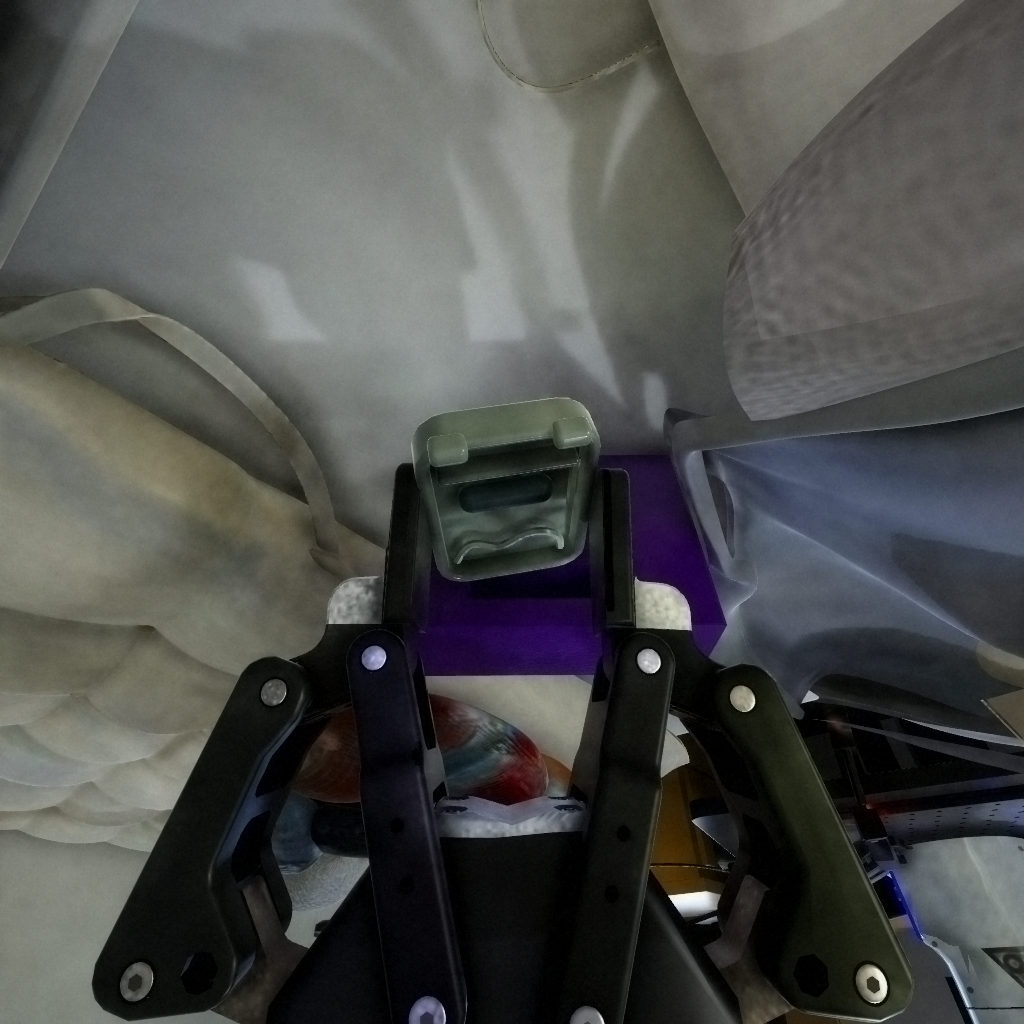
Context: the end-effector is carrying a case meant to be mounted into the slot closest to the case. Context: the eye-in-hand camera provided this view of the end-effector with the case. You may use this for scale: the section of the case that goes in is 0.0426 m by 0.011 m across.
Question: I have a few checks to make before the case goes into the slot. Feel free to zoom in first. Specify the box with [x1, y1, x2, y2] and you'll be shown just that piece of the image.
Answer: [370, 360, 680, 670]
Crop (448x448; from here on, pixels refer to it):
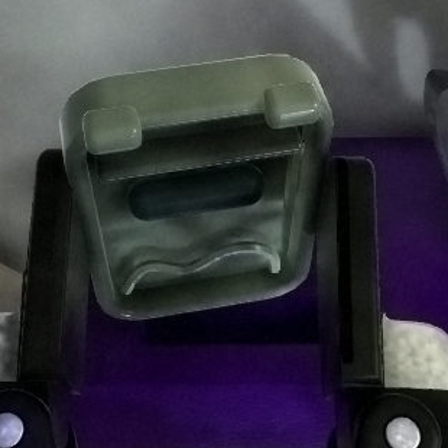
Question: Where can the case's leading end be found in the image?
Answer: [203, 289]
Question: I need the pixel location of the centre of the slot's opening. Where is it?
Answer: [242, 319]
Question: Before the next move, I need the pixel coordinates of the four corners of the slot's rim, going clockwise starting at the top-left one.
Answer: [141, 297], [340, 296], [348, 343], [138, 344]
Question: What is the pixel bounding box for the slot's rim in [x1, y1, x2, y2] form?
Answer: [138, 296, 348, 344]
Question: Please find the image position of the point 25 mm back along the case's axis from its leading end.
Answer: [202, 214]
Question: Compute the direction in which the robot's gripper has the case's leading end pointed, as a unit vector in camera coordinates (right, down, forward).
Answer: [0.01, 0.62, 0.78]
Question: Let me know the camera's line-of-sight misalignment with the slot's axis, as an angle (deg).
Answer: 36°
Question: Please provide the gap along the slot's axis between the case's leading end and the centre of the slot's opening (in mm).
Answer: 8.6 mm
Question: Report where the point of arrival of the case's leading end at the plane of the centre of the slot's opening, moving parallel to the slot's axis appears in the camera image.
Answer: [203, 314]
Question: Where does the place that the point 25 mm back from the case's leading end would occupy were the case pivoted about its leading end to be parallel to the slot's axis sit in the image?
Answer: [203, 206]
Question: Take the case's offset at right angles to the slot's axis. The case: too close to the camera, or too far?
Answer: Too far
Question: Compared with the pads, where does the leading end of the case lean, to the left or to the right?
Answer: Right
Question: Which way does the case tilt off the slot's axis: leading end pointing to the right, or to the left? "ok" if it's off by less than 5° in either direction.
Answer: ok
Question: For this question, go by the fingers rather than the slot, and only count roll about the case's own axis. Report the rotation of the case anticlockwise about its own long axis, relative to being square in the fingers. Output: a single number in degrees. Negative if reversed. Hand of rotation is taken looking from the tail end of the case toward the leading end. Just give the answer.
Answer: 11
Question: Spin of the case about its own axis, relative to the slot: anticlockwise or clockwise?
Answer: Anticlockwise
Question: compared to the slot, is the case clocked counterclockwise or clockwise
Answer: counterclockwise
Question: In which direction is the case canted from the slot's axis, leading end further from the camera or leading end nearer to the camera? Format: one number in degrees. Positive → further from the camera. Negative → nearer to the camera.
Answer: 4
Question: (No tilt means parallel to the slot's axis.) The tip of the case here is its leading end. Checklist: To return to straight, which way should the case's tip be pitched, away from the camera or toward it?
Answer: The tip should be pitched 4° toward the camera.
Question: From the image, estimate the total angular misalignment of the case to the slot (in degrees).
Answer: 4°
